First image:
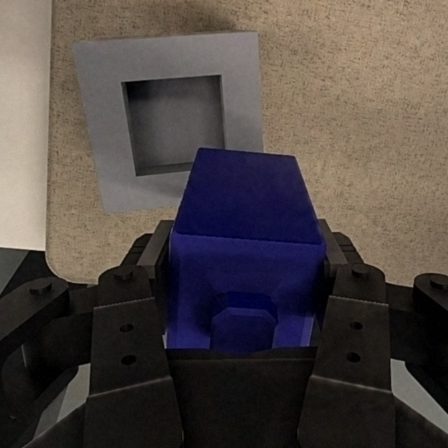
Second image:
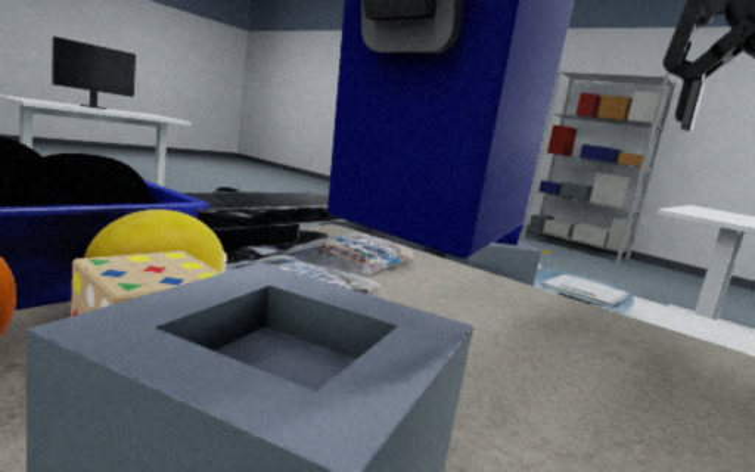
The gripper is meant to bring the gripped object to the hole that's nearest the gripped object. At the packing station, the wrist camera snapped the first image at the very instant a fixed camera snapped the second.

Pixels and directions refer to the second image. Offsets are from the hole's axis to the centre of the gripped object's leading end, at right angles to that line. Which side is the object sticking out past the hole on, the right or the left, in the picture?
right
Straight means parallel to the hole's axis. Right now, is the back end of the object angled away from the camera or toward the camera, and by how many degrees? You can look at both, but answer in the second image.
Toward the camera, 8 degrees
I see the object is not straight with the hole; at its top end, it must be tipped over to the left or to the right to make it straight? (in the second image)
It must be tipped to the right.
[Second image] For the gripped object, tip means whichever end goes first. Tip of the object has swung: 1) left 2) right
2
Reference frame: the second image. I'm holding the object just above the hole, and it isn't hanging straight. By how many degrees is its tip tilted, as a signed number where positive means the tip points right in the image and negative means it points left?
2°
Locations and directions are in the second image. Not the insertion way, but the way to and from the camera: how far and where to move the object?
14 mm closer to the camera
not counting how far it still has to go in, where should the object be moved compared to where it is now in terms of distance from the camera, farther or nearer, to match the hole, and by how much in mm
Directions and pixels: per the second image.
nearer, 14 mm
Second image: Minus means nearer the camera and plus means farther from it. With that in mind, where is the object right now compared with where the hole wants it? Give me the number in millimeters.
+14 mm
